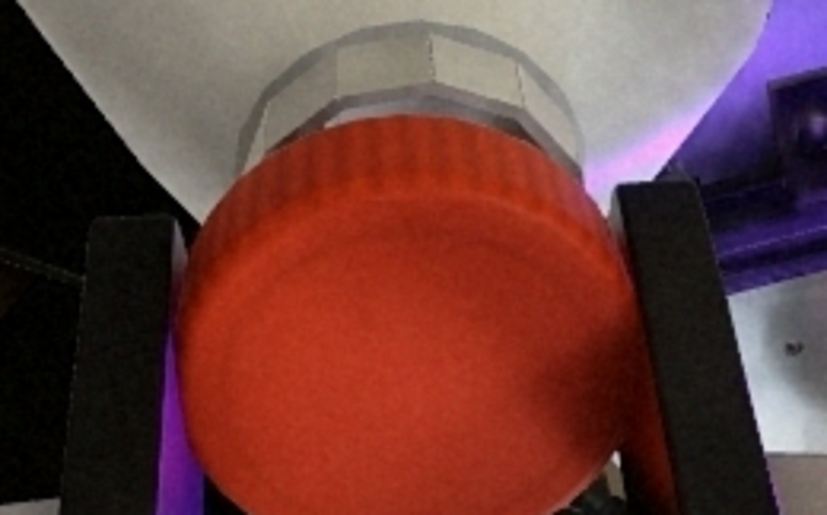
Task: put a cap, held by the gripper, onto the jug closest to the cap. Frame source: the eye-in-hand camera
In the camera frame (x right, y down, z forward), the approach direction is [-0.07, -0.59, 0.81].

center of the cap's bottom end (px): (404, 304)
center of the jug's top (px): (417, 236)
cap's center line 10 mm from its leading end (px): (410, 370)
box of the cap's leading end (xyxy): [183, 108, 620, 471]
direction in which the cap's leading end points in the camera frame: [-0.08, -0.51, 0.86]
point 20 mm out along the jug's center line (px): (428, 375)
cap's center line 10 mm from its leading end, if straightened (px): (408, 378)
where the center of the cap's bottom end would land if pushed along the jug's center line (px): (401, 237)
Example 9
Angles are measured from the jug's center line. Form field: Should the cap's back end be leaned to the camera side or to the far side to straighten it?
The back end should be leaned 5° to the far side.
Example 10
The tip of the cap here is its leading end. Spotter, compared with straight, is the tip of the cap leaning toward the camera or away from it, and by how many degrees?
Away from the camera, 5°
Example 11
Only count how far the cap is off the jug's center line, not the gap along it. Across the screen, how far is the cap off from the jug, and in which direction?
2 mm to the left
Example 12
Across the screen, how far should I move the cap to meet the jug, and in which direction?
2 mm to the right
